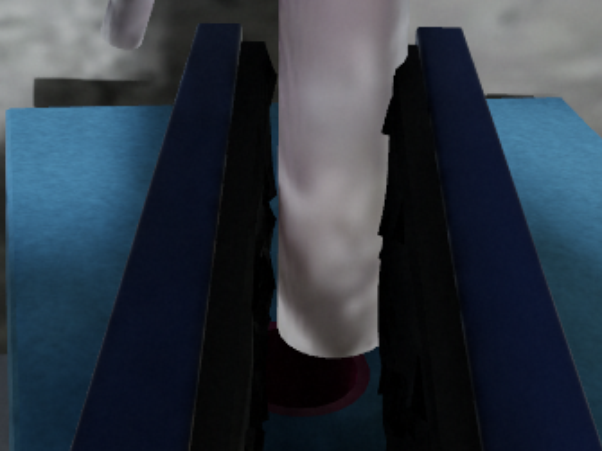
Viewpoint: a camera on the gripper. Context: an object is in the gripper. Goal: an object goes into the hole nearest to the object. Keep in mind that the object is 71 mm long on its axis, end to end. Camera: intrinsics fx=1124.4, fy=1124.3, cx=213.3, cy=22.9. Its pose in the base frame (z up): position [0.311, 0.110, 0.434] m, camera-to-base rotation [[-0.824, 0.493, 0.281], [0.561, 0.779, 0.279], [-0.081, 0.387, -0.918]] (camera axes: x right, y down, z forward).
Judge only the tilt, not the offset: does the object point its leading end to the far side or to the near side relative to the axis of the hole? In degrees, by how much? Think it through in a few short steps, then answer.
If it were straight, the object would be seen about 53° from end-on
It's seen about 51° from end-on
Its rear end leans 53 - 51 = 2° to the near side, so its leading end points to the far side
=> far side, 2 degrees
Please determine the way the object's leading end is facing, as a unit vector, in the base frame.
[0.55, 0.84, -0.02]
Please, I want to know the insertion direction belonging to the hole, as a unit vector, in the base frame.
[0.62, 0.78, 0.00]
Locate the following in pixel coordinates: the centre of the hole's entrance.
(295, 367)
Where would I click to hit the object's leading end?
(334, 323)
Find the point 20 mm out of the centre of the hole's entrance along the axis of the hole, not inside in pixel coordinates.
(319, 180)
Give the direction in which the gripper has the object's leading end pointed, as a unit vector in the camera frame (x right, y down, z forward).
[0.02, 0.91, 0.40]
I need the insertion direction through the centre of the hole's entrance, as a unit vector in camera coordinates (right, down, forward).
[-0.07, 0.92, 0.39]
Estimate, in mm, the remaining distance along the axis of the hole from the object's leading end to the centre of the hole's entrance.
5.4 mm
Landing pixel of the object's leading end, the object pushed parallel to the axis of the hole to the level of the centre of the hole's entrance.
(327, 371)
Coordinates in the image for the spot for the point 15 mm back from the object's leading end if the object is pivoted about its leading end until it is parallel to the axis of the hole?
(354, 179)
